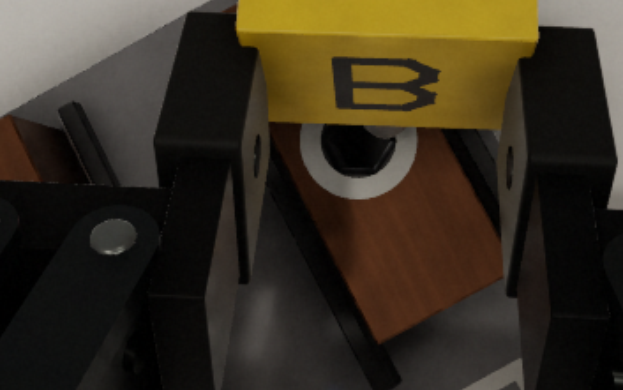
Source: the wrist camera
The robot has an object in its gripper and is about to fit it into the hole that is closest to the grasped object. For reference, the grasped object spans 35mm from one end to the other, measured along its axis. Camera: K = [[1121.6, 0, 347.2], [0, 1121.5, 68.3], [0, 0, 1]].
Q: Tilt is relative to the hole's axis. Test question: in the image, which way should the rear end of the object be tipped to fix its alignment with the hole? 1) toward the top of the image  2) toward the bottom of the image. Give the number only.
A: 2
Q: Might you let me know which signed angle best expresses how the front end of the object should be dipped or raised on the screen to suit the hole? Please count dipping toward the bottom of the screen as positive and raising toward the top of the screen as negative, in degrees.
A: -13°
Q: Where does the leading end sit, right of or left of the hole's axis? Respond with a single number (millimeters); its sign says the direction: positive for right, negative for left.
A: +3.4
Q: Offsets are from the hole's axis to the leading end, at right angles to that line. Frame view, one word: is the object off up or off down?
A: up
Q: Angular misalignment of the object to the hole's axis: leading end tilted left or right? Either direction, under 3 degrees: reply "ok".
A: Left
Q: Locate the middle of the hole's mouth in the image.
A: (358, 140)
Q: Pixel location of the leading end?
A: (385, 120)
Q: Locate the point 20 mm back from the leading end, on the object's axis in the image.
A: (386, 54)
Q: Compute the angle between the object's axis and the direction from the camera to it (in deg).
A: 19 degrees
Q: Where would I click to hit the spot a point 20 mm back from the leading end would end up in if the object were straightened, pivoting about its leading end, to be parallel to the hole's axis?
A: (370, 97)
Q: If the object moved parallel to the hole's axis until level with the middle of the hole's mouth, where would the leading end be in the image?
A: (386, 123)
